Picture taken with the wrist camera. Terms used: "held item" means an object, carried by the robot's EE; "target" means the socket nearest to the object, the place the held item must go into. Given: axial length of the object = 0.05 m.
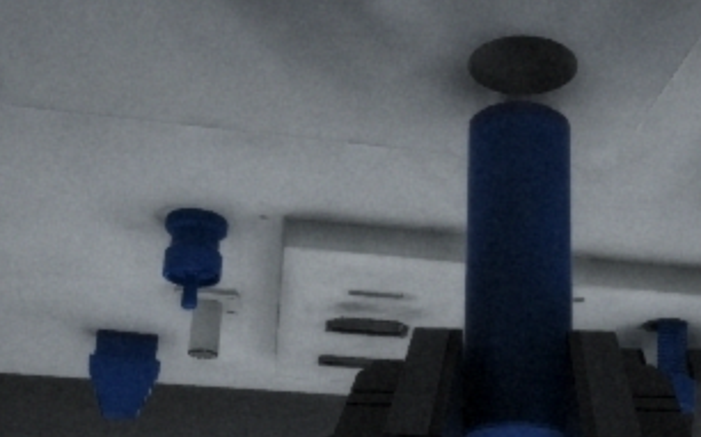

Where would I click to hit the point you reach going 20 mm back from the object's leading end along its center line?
[518, 243]

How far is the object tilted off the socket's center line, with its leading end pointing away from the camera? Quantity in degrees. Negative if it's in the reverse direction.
0

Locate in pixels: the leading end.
[519, 125]

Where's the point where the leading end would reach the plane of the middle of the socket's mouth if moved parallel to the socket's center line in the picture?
[519, 87]

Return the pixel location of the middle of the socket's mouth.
[523, 67]

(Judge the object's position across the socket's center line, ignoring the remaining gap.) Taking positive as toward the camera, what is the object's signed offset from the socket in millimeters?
-6 mm

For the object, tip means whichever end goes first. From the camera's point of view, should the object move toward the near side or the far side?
Toward the near side.

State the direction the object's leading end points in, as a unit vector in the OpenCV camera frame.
[0.02, -0.95, 0.30]

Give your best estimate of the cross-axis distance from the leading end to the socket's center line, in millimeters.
6
